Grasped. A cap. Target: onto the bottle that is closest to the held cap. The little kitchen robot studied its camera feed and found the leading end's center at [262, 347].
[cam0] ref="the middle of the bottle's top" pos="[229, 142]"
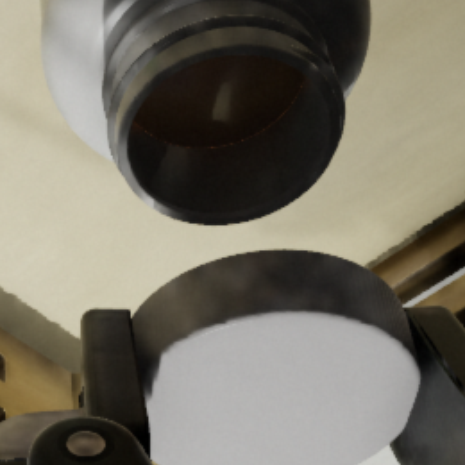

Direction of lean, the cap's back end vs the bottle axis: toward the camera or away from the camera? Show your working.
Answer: Leading end at [262, 347]
10 mm back along its center line: [271, 403]
If it were straight, that would be at [274, 400]
The difference has a component of 2.5 px away from the camera
At about 4.64 px/mm, that's 2.5 / 4.64 = 0.5 mm
Its back end leans asin(0.5 / 10) = 3° that way, so its leading end points toward the camera
Answer: away

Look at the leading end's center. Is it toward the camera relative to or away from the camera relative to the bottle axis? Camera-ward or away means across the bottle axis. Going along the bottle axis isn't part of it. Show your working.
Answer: Leading end at [262, 347], bottle at [229, 142]
Gap along the axis ≈ 32.8 mm
Pushed straight on, it lands at [228, 200]
Its miss has a component of 56.1 px away from the camera
Scale that way ≈ 4.84 px/mm
Offset = 56.1 / 4.84 = 11.6 mm
Answer: away

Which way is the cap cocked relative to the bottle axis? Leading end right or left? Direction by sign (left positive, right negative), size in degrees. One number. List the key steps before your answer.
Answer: Leading end at [262, 347]
10 mm back along its center line: [271, 403]
If it were straight, that would be at [274, 400]
The difference has a component of 3.5 px left
At about 7.39 px/mm, that's 3.5 / 7.39 = 0.5 mm
Its back end leans asin(0.5 / 10) = 3° that way, so its leading end points right
Answer: -3

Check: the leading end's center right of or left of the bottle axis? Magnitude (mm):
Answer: left, 2.1 mm
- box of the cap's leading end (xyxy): [119, 248, 406, 430]
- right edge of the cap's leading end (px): [406, 321]
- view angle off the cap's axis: 51 deg
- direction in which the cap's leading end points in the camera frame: [-0.02, -0.74, 0.67]
